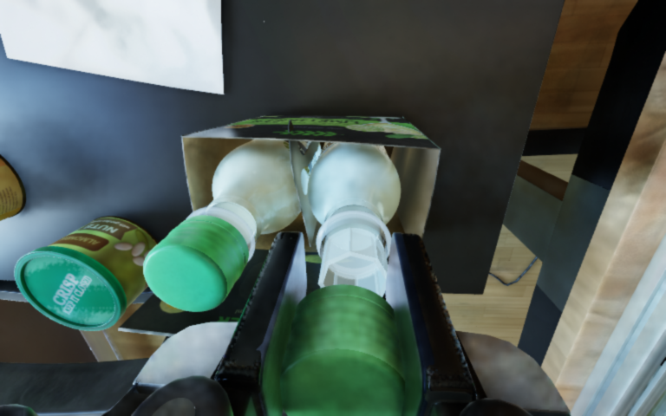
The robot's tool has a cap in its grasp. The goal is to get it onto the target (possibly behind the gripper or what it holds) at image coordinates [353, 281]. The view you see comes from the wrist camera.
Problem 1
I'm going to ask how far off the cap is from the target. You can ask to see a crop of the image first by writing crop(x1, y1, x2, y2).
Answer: crop(200, 136, 480, 416)
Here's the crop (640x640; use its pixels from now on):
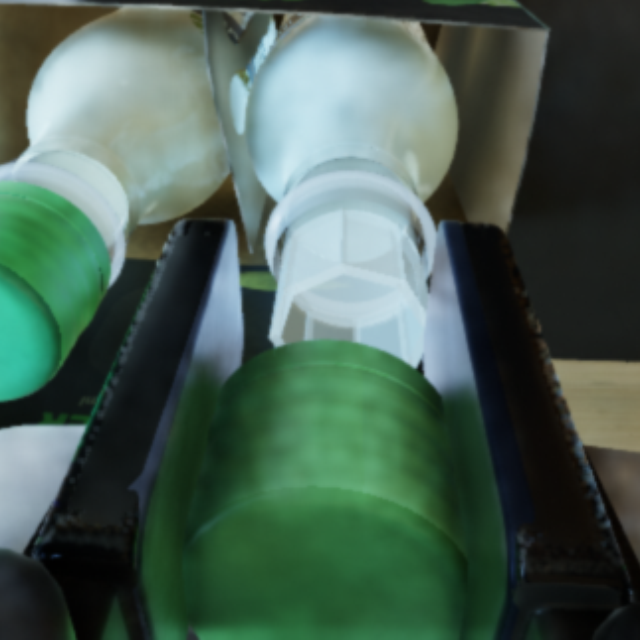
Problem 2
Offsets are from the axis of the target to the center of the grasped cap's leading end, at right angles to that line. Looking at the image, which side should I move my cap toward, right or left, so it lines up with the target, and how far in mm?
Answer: Right, 2.2 mm
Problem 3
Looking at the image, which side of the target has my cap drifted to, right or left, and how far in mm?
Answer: Left, 2.2 mm
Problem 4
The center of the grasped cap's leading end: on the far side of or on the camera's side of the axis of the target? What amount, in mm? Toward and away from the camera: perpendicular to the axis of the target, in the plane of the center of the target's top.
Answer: 1.7 mm to the far side
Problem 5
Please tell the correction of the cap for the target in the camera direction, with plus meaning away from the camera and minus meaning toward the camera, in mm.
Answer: -1.7 mm
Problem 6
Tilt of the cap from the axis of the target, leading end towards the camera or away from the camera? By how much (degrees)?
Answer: 3.3 degrees away
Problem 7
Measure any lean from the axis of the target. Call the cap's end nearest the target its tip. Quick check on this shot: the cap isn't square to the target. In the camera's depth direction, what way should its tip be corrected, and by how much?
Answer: Toward the camera, 3.3°
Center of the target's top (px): (350, 333)
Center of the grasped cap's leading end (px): (329, 438)
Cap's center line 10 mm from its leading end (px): (326, 524)
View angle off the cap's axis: 45.8 degrees
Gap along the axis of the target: 14.7 mm
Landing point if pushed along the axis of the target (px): (332, 343)
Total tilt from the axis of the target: 3.3 degrees
